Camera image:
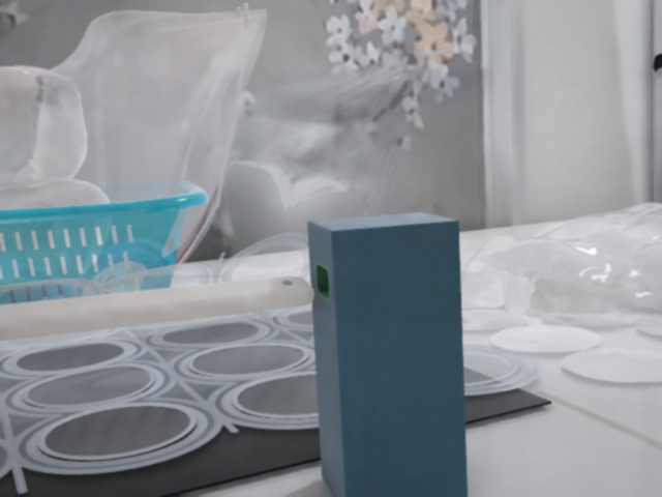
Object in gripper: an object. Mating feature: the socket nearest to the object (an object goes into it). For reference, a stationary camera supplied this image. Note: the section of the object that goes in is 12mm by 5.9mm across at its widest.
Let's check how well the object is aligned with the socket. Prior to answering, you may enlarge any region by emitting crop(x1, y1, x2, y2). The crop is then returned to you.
crop(130, 140, 350, 360)
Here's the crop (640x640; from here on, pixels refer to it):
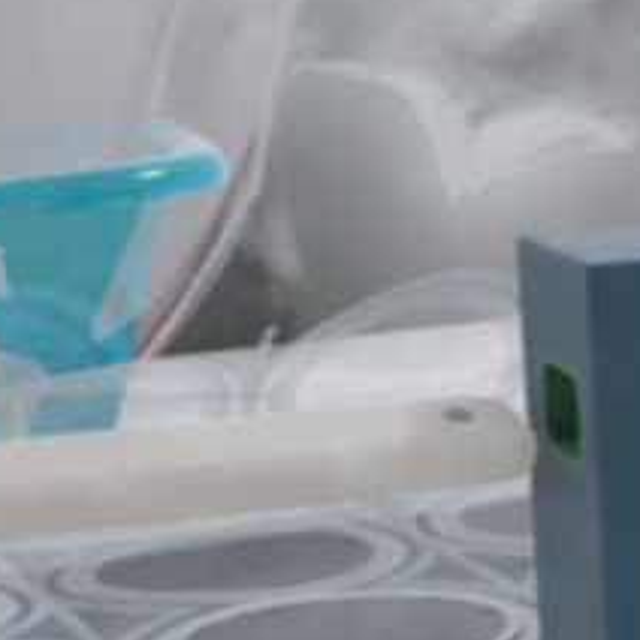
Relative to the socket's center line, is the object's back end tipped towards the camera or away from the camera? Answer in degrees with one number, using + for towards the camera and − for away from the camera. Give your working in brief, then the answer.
If it were straight, the object would be seen about 78° from end-on
It's seen about 70° from end-on
Its back end leans 78 - 70 = 8° towards the camera, so its leading end points away from the camera
=> 8
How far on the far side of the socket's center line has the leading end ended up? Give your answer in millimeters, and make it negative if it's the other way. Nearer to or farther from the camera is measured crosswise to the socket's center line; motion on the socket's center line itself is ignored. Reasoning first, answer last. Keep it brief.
Leading end at [523, 435], socket at [561, 410]
Gap along the axis ≈ 3.5 mm
Pushed straight in, it lands at [557, 431]
Its miss has a component of 5.8 px away from the camera
Scale that way ≈ 2.23 px/mm
Offset = 5.8 / 2.23 = 2.6 mm
=> 2.6
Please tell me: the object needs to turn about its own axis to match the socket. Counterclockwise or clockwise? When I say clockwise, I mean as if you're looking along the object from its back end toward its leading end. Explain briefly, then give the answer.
Across its leading end, its midline runs from [522, 457] to [524, 412]
Matched to the socket, that would run from [524, 459] to [522, 410]
So it's rolled about 15° clockwise
=> counterclockwise
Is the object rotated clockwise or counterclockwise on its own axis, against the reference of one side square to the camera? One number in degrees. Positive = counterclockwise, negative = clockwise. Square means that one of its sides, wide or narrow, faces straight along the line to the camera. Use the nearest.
-26
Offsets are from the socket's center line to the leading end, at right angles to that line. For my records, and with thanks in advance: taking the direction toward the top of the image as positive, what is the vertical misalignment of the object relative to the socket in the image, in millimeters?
-2.1 mm
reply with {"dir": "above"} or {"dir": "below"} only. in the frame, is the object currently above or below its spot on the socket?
{"dir": "below"}
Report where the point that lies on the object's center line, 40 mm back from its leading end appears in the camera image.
[122, 478]
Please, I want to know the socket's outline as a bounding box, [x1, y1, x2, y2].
[543, 362, 579, 459]
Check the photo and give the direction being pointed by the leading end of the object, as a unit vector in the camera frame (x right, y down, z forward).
[0.92, -0.08, 0.38]
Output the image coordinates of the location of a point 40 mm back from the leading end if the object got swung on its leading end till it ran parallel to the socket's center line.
[114, 475]
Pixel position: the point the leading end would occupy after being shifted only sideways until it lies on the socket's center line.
[527, 413]
